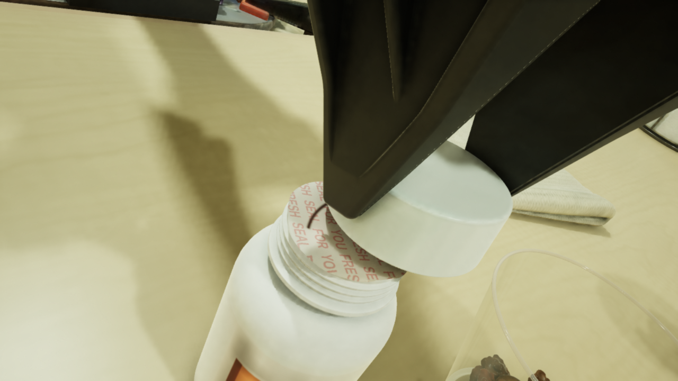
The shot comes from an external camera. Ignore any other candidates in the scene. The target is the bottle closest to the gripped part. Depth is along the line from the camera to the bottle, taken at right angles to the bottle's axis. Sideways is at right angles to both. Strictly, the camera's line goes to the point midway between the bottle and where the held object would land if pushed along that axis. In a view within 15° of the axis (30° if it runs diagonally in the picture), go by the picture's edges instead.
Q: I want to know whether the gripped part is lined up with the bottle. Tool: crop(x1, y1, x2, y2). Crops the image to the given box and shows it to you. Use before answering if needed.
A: crop(180, 41, 520, 381)
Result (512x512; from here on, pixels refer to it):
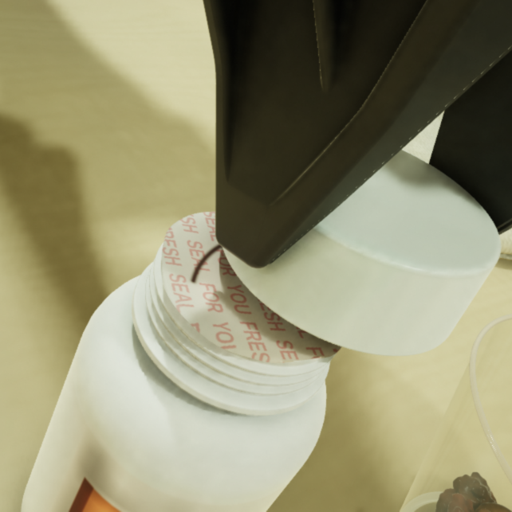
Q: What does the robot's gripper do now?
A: Tilt the gripped part's rear end 5° right and 2° closer to the camera, pivoting on its lower end. Shift the gripped part 10.0 mm left and 8.4 mm closer to the camera. Then slide it straight on.
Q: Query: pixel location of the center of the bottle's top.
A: [261, 280]
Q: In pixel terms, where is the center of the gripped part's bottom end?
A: [338, 264]
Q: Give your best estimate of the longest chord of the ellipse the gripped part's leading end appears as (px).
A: 253
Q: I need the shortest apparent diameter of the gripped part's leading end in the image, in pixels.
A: 130
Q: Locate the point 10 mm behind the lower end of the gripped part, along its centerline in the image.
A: [360, 220]
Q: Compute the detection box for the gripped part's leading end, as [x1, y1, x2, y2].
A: [220, 194, 453, 357]
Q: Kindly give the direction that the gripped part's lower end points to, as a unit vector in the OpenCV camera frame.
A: [-0.31, 0.80, 0.52]
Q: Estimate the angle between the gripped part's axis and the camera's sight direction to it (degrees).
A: 59
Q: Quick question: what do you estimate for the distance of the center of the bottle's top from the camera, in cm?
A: 11.5 cm
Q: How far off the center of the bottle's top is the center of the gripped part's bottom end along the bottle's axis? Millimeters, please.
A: 5.5 mm
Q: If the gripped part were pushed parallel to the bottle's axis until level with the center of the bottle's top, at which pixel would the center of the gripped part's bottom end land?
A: [324, 286]
